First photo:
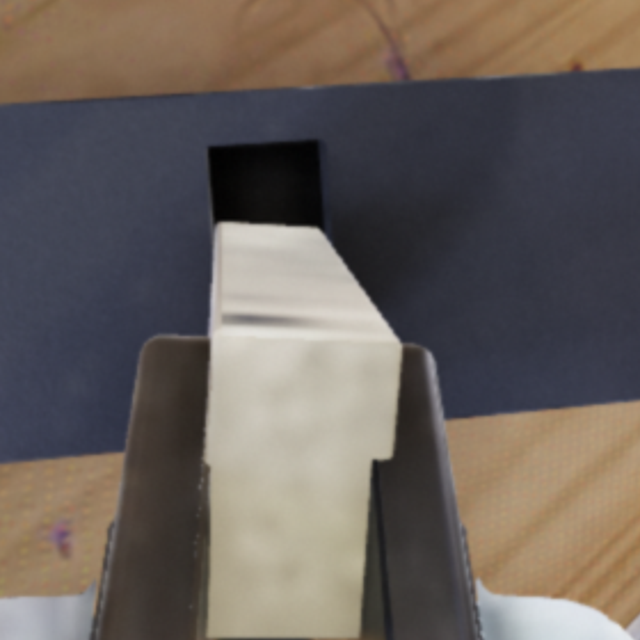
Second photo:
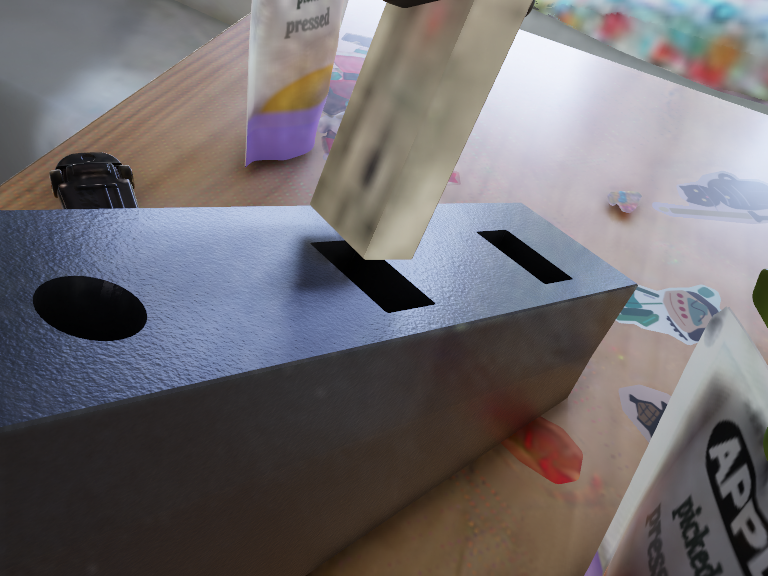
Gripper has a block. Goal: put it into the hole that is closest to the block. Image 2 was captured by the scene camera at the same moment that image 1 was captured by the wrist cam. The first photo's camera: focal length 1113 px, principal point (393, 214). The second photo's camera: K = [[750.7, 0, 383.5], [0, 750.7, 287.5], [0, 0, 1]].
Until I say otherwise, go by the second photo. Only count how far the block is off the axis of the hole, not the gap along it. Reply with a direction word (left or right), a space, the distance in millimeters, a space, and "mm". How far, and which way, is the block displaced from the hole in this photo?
left 6.8 mm
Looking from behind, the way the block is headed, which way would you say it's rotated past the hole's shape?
Clockwise.
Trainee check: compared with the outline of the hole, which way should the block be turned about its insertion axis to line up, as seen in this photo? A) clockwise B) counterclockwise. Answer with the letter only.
B
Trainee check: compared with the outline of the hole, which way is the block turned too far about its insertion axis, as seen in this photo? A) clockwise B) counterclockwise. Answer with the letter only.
A
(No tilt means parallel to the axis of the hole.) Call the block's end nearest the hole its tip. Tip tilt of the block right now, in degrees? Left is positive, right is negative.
-2°
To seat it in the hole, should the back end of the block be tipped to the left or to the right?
right
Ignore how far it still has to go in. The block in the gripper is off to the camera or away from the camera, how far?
Away from the camera, 7.7 mm.
